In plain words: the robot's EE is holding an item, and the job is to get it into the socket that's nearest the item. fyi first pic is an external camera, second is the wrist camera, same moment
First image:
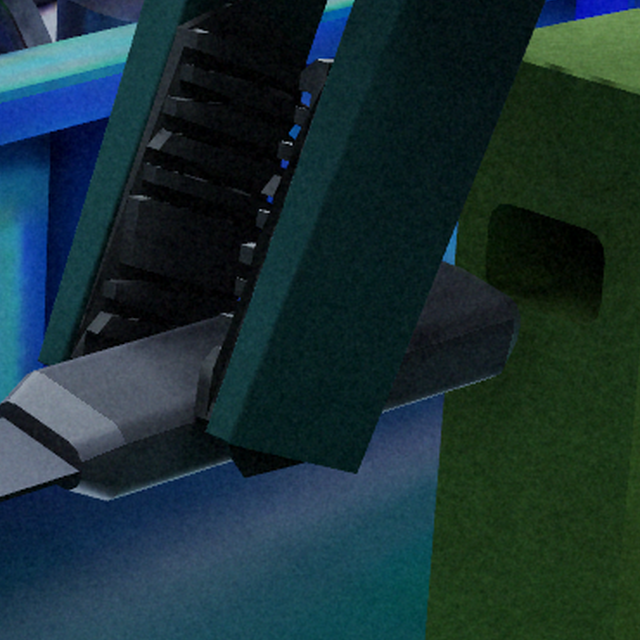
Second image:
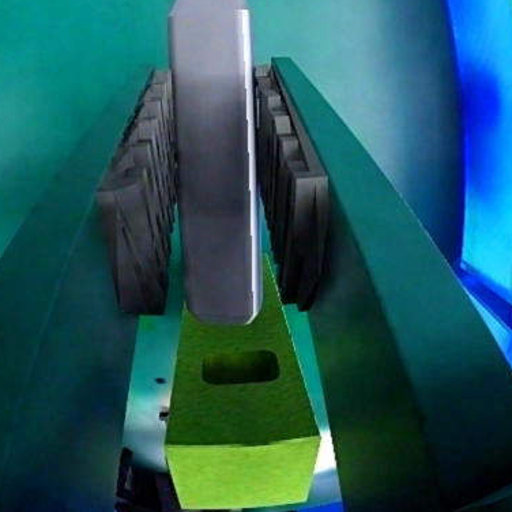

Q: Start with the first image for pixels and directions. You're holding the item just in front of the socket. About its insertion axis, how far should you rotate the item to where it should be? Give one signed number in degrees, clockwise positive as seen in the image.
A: -11°

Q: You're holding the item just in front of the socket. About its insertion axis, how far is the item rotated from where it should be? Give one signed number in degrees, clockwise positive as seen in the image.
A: +11°

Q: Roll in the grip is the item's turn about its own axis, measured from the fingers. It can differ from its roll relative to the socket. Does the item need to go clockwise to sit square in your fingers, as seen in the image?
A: No

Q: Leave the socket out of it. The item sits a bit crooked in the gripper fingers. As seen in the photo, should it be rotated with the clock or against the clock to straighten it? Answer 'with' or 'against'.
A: against

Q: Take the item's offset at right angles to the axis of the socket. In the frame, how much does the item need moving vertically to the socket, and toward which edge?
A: 3.4 mm, toward the top edge

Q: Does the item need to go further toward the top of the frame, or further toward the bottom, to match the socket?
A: Further toward the top

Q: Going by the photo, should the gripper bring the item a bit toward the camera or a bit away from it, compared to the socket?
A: A bit away from the camera, 1.9 mm.

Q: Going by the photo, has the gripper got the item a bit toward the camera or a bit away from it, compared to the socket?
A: A bit toward the camera, 1.9 mm.

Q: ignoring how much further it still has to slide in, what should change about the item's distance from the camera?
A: make it farther
